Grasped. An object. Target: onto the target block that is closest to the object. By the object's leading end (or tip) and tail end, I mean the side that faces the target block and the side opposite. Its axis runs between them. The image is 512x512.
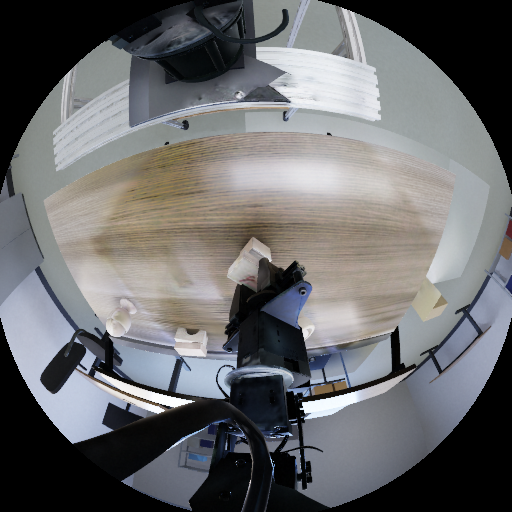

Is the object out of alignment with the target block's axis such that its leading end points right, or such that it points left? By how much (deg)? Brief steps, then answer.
Leading end at (258, 273)
10 mm back along its center line: (259, 279)
If it were straight, that would be at (259, 279)
The difference has a component of 0.1 px right
At about 0.97 px/mm, that's 0.1 / 0.97 = 0.1 mm
Its tail end leans asin(0.1 / 10) = 1° that way, so its leading end points left
Answer: 1° left
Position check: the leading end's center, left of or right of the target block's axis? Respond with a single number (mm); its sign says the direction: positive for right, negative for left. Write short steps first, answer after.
Leading end at (258, 273), target block at (254, 262)
Gap along the axis ≈ 19.4 mm
Pushed straight on, it lands at (258, 263)
Its miss has a component of 4.0 px right
Scale that way ≈ 0.86 px/mm
Offset = 4.0 / 0.86 = 4.7 mm
Answer: 4.7
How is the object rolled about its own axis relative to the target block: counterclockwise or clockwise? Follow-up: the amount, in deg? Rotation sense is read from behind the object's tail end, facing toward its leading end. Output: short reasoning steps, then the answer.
Across its leading end, its midline runs from (236, 259) to (279, 286)
Matched to the target block, that would run from (235, 259) to (279, 286)
So it's rolled about 1° clockwise
Answer: 1° clockwise
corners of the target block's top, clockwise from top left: (252, 247), (272, 260), (257, 276), (237, 264)
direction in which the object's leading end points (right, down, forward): [-0.01, -0.49, 0.87]
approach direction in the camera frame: [0.01, -0.51, 0.86]
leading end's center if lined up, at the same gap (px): (254, 272)
